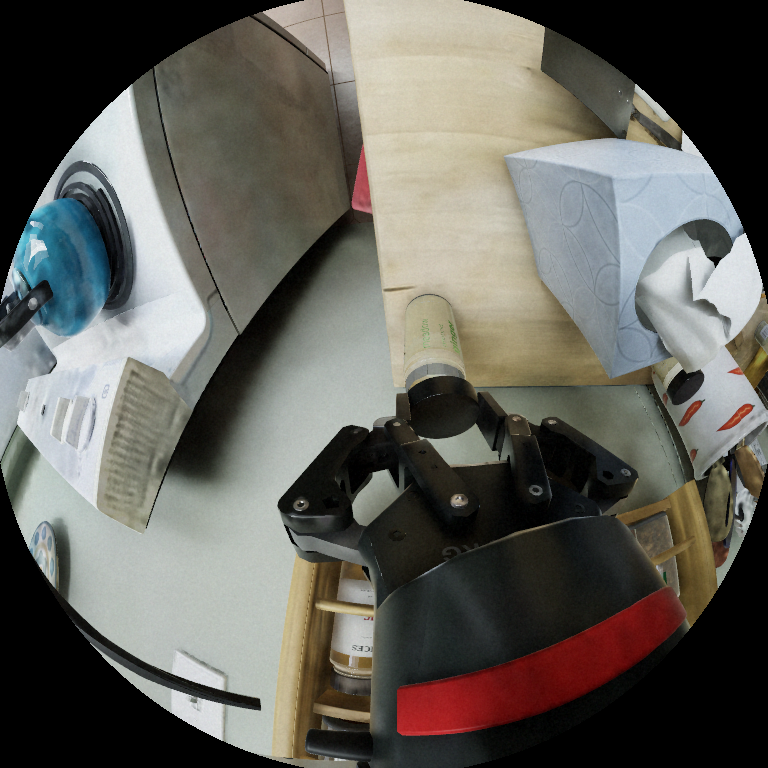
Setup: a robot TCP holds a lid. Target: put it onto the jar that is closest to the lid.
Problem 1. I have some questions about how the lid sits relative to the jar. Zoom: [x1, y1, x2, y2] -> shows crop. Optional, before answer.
[370, 320, 500, 450]
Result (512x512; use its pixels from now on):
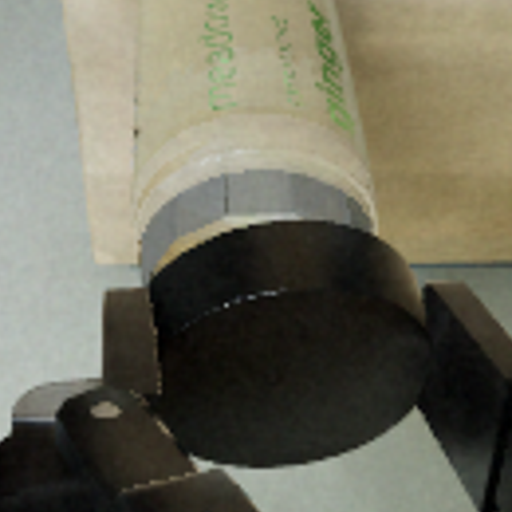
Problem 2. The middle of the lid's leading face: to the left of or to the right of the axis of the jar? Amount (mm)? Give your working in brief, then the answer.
Leading end at [277, 322], jar at [259, 292]
Gap along the axis ≈ 9.8 mm
Pushed straight on, it lands at [274, 277]
Its miss has a component of 15.4 px to the right
Scale that way ≈ 5.7 px/mm
Offset = 15.4 / 5.7 = 2.7 mm
Answer: 2.7 mm right
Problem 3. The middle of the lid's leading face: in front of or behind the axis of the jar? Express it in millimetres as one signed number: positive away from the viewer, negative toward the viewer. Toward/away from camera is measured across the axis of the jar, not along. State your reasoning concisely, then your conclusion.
Leading end at [277, 322], jar at [259, 292]
Gap along the axis ≈ 9.8 mm
Pushed straight on, it lands at [274, 277]
Its miss has a component of 13.1 px toward the viewer
Scale that way ≈ 3.71 px/mm
Offset = 13.1 / 3.71 = 3.5 mm
Answer: -3.5
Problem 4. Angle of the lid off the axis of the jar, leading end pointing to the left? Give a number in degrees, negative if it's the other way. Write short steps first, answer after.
Leading end at [277, 322]
10 mm back along its center line: [285, 369]
If it were straight, that would be at [280, 370]
The difference has a component of 4.6 px to the right
At about 6.16 px/mm, that's 4.6 / 6.16 = 0.7 mm
Its tail end leans asin(0.7 / 10) = 4° that way, so its leading end points to the left
Answer: 4
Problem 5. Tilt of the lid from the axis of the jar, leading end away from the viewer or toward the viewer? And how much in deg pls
1 degree away
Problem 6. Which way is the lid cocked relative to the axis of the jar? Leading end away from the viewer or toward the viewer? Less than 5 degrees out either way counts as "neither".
neither
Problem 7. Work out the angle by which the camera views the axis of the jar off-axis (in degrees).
50
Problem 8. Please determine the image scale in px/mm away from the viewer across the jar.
3.7
